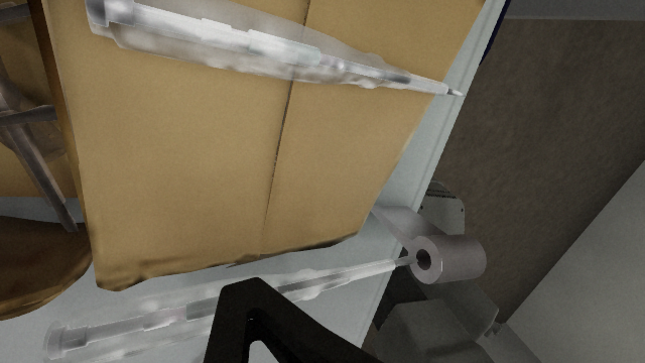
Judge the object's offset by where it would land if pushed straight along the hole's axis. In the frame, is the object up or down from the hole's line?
It's up from the line in the frame.
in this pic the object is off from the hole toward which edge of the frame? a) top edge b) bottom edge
a
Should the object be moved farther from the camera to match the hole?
Yes
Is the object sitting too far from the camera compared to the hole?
No
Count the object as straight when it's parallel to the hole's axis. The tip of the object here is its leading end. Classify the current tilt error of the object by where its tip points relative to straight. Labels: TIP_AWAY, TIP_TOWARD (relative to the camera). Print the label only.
TIP_AWAY
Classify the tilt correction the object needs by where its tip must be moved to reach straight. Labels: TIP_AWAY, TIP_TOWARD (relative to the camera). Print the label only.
TIP_TOWARD
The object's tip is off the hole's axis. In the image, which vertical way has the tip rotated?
Up
